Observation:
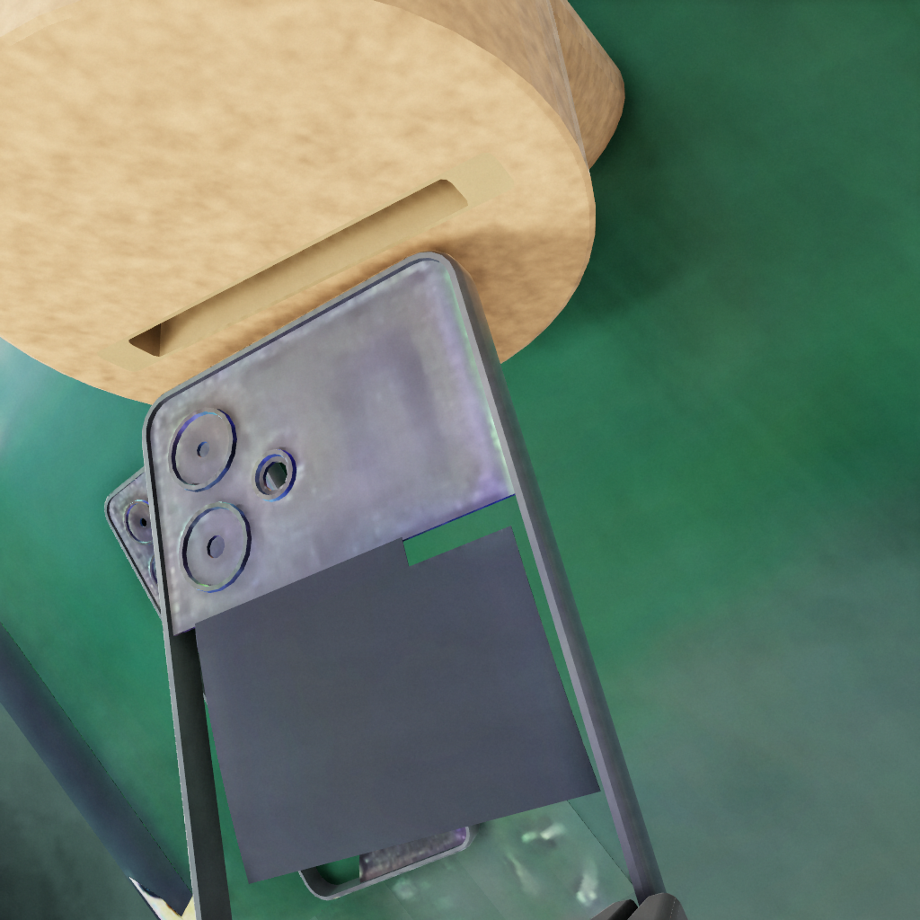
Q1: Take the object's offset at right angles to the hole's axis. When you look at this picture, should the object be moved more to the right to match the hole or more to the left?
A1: left
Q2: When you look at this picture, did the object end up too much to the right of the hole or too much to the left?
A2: right
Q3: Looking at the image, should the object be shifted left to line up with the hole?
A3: Yes
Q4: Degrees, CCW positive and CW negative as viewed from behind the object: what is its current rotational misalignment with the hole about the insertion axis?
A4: -3°
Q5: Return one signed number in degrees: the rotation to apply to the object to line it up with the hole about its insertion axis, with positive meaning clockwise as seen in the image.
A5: -3
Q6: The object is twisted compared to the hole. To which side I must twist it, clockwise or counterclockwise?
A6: Counterclockwise
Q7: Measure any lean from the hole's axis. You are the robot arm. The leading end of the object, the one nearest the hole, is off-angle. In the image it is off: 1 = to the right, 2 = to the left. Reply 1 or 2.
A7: 2
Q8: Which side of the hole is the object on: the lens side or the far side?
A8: the far side
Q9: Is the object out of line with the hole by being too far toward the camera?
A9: No
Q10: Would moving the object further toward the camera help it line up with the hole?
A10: Yes
